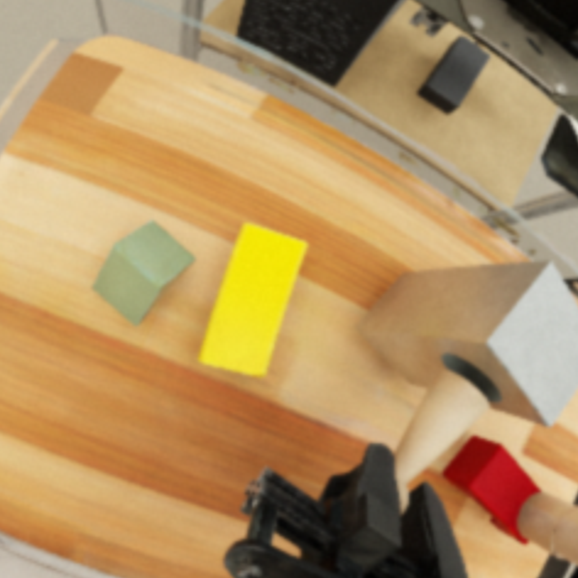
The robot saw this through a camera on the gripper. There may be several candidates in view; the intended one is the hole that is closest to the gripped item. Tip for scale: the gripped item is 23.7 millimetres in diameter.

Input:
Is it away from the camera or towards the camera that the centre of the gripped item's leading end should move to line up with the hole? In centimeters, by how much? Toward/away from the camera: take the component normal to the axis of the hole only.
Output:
Unclear from this view: probably between 0.80 cm towards and 0.50 cm away. A closer look or another angle would help.
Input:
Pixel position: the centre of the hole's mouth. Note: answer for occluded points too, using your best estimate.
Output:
[471, 378]
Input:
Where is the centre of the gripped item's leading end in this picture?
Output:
[463, 389]
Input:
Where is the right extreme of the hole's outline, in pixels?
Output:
[500, 401]
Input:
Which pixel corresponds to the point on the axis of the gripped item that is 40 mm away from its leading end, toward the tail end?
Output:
[398, 473]
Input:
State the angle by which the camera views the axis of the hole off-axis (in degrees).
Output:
72°
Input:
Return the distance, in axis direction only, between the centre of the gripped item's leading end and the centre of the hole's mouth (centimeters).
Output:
0.43 cm
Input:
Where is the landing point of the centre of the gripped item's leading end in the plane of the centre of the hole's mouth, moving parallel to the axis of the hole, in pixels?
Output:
[470, 380]
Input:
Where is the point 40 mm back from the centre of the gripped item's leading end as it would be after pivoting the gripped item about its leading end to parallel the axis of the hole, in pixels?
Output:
[398, 472]
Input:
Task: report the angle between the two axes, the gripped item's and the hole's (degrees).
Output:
1°
